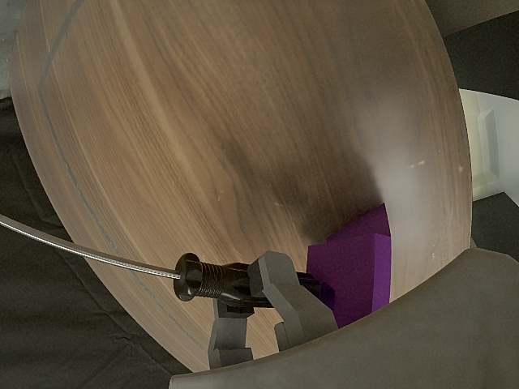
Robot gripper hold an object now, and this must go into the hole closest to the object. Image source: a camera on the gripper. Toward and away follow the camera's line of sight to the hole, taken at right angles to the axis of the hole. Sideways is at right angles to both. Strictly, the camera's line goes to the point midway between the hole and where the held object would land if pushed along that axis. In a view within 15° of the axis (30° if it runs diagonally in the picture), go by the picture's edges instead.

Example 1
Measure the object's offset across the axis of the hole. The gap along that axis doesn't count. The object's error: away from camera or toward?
Away from the camera.
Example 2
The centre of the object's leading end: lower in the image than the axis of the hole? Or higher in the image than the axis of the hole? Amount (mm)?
6.2 mm higher
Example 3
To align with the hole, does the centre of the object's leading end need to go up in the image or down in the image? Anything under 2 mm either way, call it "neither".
Down
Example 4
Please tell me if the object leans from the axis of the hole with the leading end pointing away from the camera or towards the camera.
Away
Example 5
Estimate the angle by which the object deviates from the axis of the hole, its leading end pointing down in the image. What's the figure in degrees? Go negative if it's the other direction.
-0.5
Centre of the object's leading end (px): (310, 290)
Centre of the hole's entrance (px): (322, 300)
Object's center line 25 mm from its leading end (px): (283, 289)
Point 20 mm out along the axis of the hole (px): (296, 299)
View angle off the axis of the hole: 49.9°
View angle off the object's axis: 40.4°
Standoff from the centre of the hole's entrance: 2.7 mm
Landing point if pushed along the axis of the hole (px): (313, 290)
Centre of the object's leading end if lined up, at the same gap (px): (319, 300)
